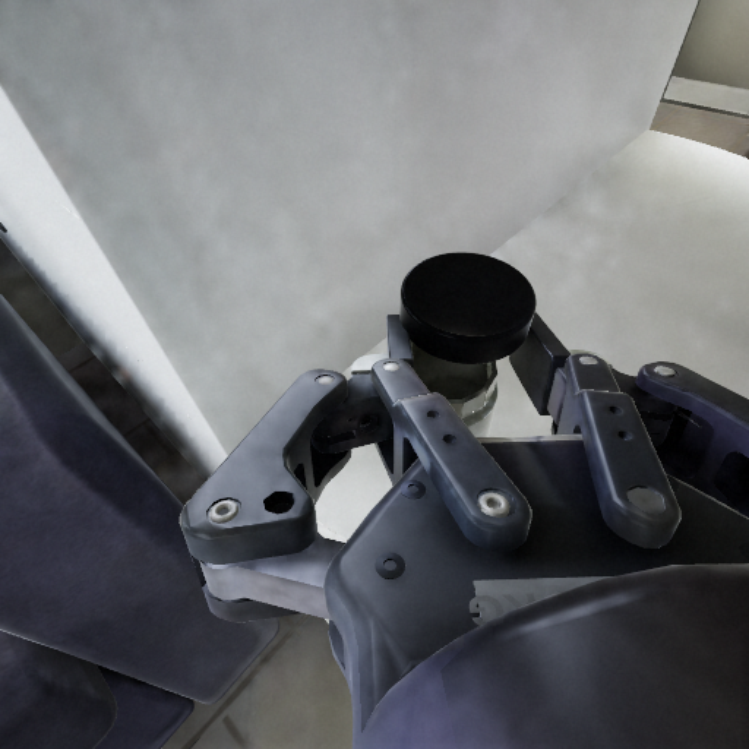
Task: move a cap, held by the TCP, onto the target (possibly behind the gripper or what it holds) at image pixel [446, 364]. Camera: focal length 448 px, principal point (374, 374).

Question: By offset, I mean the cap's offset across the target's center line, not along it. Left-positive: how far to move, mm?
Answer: 5 mm
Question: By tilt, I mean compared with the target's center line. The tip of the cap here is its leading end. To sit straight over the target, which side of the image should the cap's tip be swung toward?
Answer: Right
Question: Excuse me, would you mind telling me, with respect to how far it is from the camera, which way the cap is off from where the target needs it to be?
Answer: Too far from the camera
